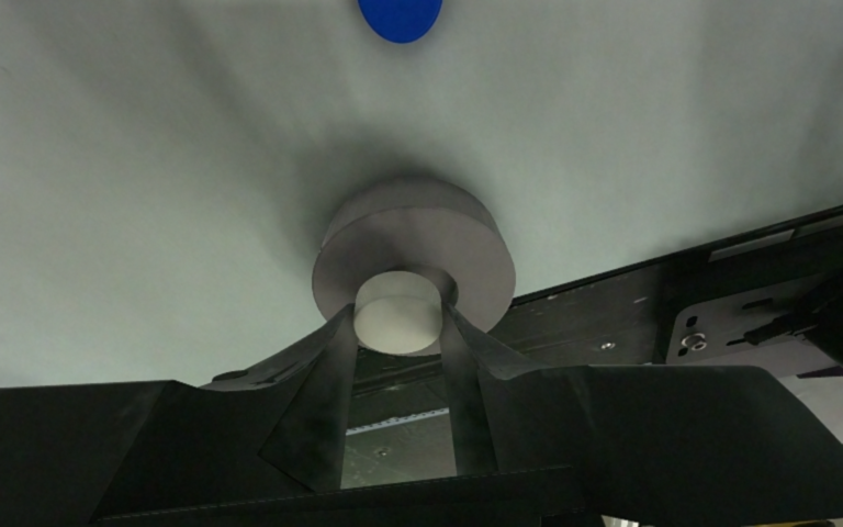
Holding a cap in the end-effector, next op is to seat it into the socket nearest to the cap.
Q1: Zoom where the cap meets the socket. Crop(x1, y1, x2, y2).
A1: crop(300, 190, 500, 390)
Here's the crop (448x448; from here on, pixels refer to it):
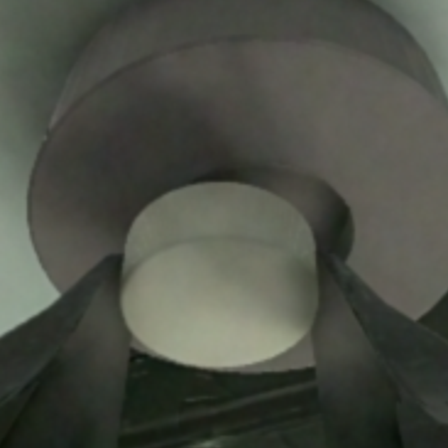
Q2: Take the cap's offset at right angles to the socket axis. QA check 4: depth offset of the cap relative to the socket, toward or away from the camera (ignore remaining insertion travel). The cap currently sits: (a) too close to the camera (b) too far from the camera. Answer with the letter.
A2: a
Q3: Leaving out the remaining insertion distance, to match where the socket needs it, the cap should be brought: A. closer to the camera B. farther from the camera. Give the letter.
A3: B
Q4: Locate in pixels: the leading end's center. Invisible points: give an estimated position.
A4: (221, 254)
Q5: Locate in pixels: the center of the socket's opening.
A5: (257, 239)
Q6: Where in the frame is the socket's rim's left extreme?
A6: (159, 240)
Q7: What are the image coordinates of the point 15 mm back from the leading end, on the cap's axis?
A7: (220, 306)
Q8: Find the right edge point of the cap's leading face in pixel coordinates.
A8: (314, 253)
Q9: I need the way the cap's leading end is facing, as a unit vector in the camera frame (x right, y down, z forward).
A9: [-0.04, -0.61, 0.79]
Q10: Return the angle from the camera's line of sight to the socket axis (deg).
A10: 44.3 deg
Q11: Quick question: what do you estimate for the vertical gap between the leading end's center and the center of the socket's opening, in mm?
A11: 7.1 mm
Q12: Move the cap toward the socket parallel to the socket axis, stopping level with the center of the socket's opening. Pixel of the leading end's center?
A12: (222, 232)
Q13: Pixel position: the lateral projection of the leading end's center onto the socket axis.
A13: (258, 261)
